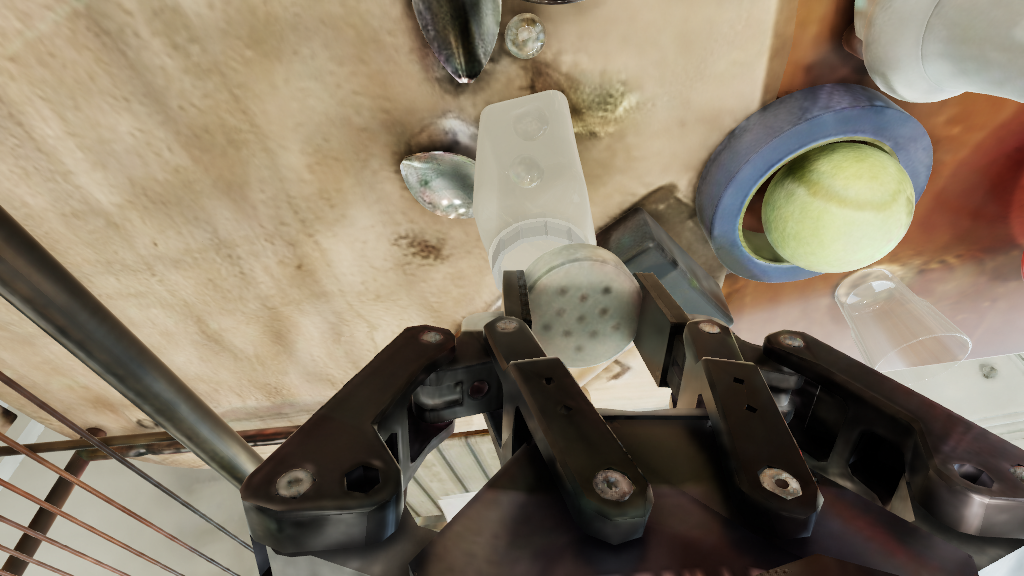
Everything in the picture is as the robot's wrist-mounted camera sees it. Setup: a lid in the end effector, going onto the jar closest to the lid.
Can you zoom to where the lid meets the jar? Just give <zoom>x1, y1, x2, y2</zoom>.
<zoom>490, 140, 740, 390</zoom>
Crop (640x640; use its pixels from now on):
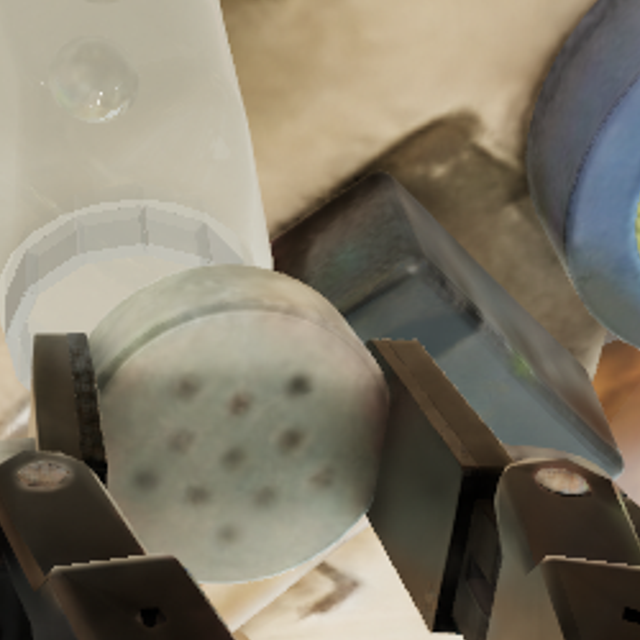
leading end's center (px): (213, 400)
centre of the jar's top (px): (131, 342)
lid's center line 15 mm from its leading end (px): (234, 450)
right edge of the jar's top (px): (258, 326)
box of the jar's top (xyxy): [6, 243, 255, 427]
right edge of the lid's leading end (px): (362, 377)
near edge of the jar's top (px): (116, 244)
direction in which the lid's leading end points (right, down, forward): [-0.06, -0.40, 0.92]
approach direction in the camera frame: [-0.02, -0.70, 0.71]
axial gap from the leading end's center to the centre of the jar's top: 9.8 mm
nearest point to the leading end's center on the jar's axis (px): (135, 391)
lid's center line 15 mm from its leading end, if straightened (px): (226, 484)
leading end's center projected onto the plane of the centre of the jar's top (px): (206, 351)
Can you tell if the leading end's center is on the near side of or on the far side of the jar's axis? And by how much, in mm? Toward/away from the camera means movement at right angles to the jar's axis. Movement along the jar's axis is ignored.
far side, 3.6 mm
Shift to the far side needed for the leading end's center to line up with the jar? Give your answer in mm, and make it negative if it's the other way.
-3.6
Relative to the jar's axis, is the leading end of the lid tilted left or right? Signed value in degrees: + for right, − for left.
-5
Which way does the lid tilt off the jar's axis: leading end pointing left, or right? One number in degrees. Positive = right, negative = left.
-5
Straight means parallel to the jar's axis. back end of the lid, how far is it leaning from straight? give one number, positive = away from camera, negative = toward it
-21°
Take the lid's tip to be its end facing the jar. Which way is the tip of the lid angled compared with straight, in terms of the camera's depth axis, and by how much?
Away from the camera, 21°
